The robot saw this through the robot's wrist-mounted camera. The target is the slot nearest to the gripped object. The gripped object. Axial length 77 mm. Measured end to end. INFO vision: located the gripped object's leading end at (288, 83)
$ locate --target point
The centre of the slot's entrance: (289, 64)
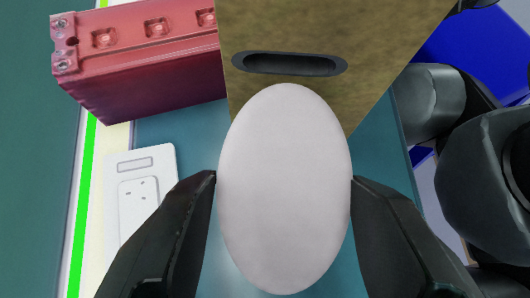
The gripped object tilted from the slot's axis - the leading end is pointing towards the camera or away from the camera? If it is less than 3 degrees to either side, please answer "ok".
towards
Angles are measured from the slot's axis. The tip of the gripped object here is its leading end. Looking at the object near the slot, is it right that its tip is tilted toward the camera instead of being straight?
Yes
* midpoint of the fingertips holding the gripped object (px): (284, 177)
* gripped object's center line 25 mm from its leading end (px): (286, 147)
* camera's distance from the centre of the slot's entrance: 12.0 cm
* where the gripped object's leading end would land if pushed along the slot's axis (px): (289, 64)
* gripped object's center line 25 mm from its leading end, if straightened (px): (287, 143)
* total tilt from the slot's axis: 13 degrees
